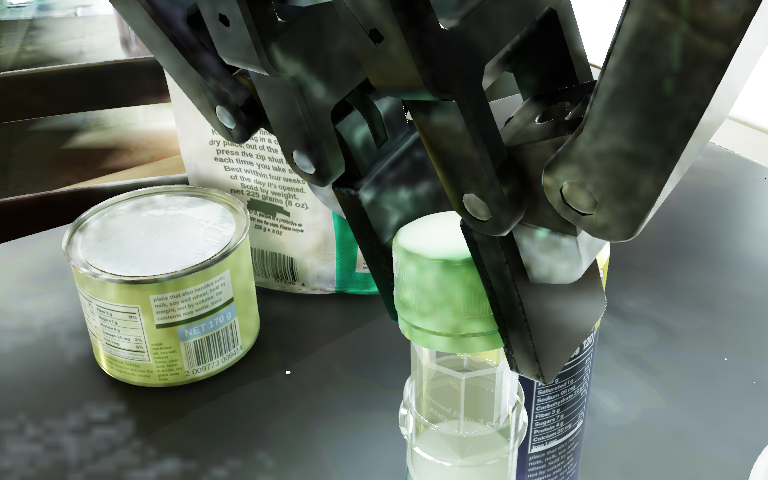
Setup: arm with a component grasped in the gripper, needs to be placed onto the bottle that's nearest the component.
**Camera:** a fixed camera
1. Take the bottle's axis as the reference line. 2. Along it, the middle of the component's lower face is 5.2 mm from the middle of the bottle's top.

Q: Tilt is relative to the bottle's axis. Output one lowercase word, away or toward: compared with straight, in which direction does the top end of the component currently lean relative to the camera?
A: away
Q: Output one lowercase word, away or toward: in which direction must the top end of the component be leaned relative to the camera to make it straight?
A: toward
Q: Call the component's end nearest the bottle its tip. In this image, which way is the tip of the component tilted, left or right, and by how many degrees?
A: Right, 4 degrees
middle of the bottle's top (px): (465, 342)
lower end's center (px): (465, 320)
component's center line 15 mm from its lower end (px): (462, 246)
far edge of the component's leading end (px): (466, 290)
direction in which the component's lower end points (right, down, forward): [0.07, 0.92, 0.38]
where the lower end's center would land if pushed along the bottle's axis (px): (464, 342)
